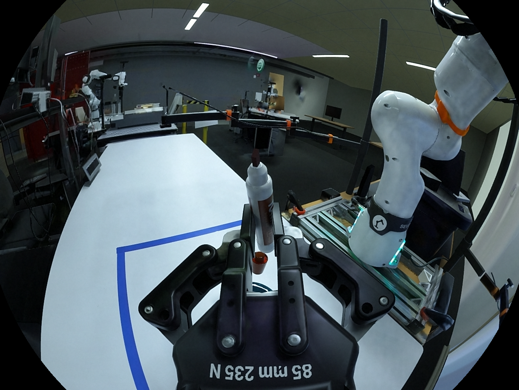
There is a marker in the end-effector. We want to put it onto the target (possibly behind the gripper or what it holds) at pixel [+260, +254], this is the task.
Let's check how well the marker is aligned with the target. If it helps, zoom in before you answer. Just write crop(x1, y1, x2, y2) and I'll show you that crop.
crop(200, 190, 300, 290)
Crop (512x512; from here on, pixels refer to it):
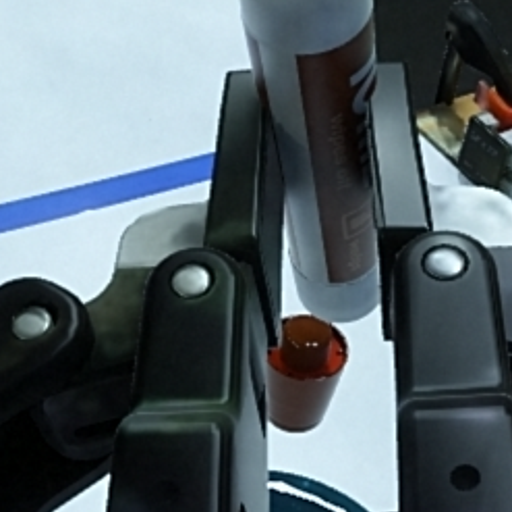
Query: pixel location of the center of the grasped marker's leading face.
[341, 283]
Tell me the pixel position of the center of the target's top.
[308, 329]
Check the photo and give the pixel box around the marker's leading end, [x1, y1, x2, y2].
[296, 243, 386, 324]
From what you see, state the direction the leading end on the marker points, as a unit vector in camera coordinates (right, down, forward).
[0.09, 0.67, 0.74]
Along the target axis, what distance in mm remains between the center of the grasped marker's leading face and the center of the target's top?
15 mm
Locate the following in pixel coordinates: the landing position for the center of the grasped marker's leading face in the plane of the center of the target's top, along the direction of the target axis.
[331, 331]
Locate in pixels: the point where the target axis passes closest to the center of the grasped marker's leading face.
[317, 281]
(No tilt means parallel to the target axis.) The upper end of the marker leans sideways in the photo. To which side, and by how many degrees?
Left, 9°
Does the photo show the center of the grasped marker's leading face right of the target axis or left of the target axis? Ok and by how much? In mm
5 mm right
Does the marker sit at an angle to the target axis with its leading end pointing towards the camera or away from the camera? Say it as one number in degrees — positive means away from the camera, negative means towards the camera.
20
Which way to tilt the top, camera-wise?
Away from the camera.
